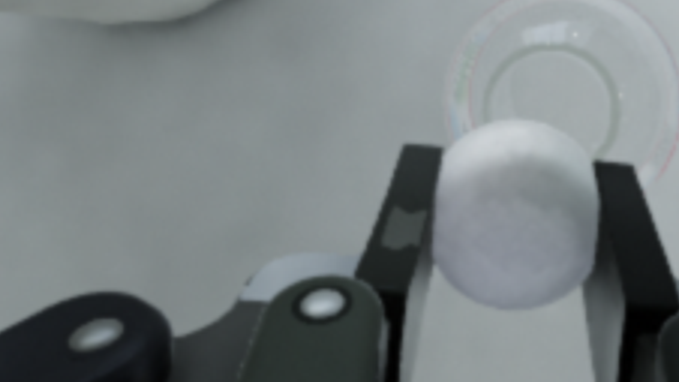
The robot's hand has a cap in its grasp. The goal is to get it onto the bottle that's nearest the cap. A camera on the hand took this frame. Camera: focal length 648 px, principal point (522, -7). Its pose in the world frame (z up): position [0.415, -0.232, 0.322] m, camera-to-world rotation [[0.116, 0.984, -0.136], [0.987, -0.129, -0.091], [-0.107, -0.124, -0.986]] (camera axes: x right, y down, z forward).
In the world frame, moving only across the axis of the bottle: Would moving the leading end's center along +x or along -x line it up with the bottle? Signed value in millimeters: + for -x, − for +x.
13
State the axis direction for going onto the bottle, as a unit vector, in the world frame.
[0.00, 0.00, -1.00]
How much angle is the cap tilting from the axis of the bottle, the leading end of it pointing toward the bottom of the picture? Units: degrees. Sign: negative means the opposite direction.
-18
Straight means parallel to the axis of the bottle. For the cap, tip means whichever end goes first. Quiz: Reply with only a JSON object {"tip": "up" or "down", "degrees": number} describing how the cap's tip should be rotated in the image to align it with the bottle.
{"tip": "down", "degrees": 18}
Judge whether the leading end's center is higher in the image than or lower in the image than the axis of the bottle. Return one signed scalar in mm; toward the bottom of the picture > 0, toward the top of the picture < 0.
14
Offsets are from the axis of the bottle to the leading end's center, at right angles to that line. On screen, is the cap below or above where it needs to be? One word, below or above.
below
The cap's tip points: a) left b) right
a
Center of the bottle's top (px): (547, 113)
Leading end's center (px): (515, 197)
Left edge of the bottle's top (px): (486, 113)
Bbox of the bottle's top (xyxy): [487, 52, 608, 176]
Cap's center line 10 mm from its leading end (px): (515, 229)
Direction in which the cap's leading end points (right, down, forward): [-0.01, -0.19, 0.98]
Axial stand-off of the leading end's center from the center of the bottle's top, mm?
Can't tell exactly when looking along the axis: probably 2 to 15 mm. A look from the side would help.
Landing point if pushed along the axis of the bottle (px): (521, 188)
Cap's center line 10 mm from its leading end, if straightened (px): (508, 209)
